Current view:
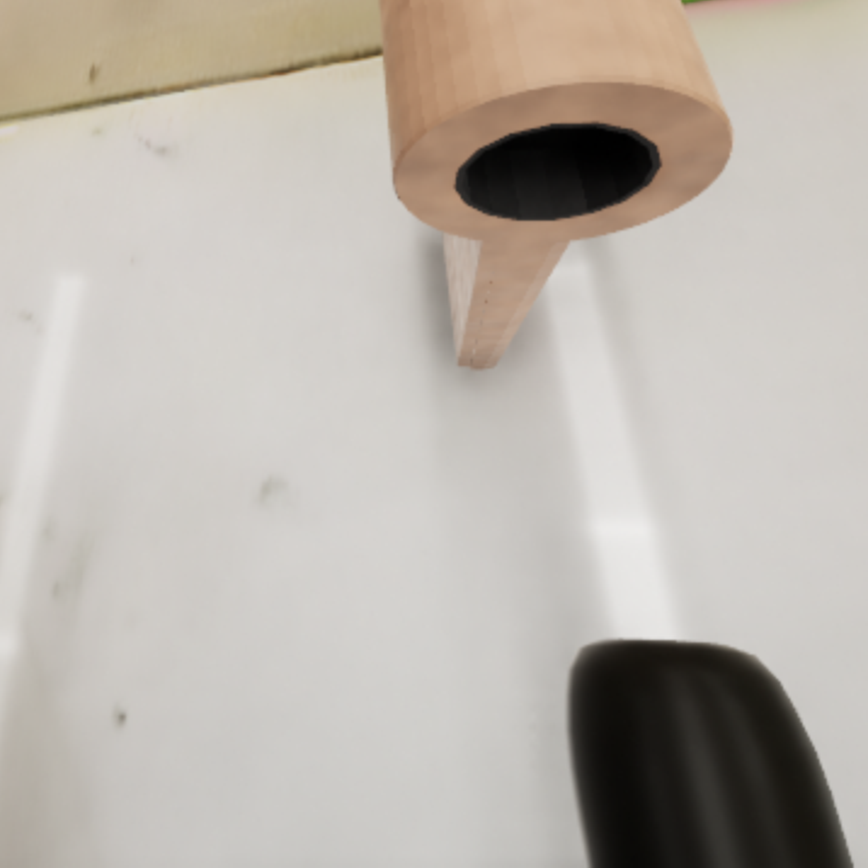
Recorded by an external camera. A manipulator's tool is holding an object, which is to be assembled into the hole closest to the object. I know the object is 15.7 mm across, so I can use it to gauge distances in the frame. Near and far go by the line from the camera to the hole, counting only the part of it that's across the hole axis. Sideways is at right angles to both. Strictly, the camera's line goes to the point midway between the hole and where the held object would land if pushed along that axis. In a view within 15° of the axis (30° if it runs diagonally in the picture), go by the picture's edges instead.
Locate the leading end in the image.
(662, 643)
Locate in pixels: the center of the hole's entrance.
(554, 176)
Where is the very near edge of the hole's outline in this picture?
(543, 129)
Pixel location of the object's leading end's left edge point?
(566, 638)
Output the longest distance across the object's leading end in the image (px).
200 px
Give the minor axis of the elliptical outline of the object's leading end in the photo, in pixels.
10 px
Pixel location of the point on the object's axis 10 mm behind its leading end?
(706, 833)
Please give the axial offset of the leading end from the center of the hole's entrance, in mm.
43.4 mm
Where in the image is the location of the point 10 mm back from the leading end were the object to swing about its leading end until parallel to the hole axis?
(705, 832)
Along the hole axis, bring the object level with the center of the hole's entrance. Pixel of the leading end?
(549, 147)
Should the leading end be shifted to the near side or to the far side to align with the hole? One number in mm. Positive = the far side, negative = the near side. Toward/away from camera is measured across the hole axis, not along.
6.7
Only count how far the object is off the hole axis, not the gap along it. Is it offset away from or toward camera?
Toward
